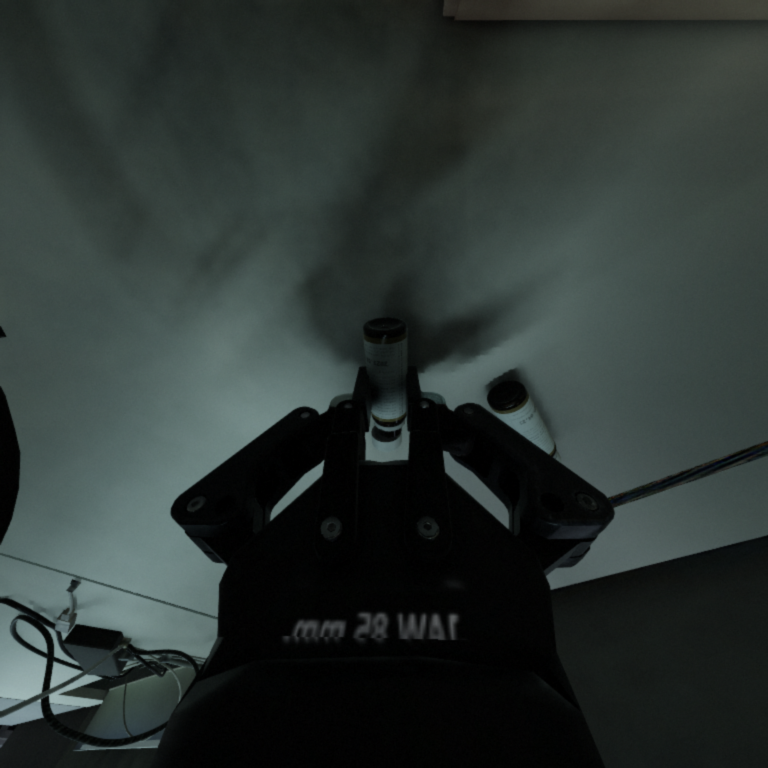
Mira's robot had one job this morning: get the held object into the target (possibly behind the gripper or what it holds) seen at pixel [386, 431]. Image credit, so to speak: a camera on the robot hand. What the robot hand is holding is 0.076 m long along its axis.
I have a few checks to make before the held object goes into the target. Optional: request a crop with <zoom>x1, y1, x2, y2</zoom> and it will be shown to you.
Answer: <zoom>330, 330, 460, 460</zoom>
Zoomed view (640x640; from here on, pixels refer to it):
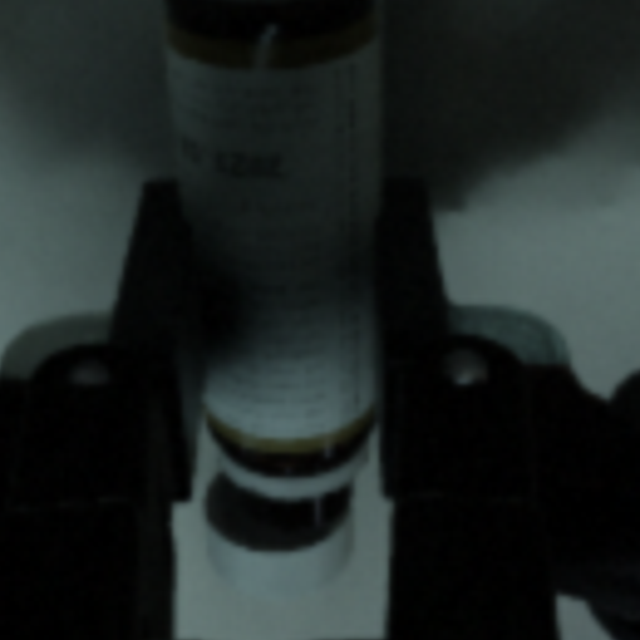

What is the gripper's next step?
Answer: Shift the held object 2.6 mm left and 1.9 mm away from the camera. Then push it straight in.

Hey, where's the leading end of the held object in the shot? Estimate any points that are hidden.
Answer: (295, 489)

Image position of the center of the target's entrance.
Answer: (277, 498)

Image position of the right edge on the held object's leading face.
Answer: (353, 486)

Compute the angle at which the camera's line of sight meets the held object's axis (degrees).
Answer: 46.2°

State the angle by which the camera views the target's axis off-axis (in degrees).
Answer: 47.0°

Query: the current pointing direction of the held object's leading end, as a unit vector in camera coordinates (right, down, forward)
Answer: [0.05, 0.83, 0.55]

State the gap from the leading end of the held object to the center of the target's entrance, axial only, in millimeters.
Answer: 3.4 mm

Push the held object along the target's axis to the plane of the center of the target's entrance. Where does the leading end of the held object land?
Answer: (296, 507)
